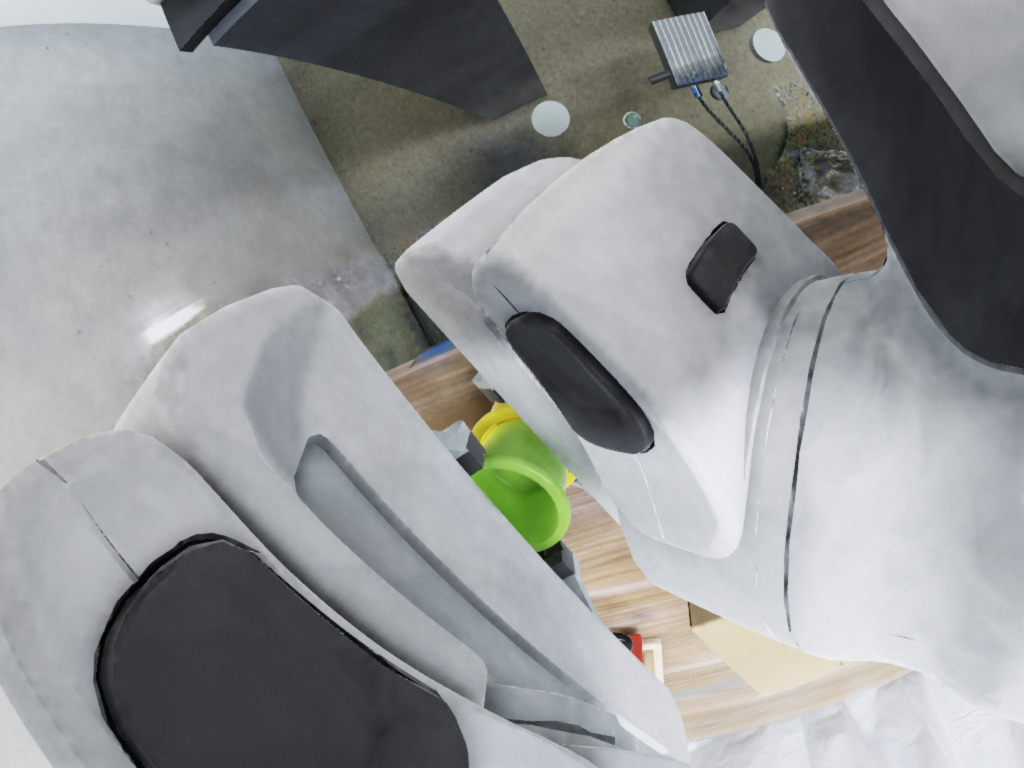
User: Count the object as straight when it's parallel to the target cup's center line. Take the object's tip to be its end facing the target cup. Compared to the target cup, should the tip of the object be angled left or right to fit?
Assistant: Left.

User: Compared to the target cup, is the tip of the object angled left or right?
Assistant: Right.

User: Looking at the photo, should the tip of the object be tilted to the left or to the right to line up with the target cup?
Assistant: To the left.

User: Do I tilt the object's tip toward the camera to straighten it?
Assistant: Yes.

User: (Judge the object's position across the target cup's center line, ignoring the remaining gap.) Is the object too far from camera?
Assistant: No

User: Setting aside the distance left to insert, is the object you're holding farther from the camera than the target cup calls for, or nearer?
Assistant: Nearer
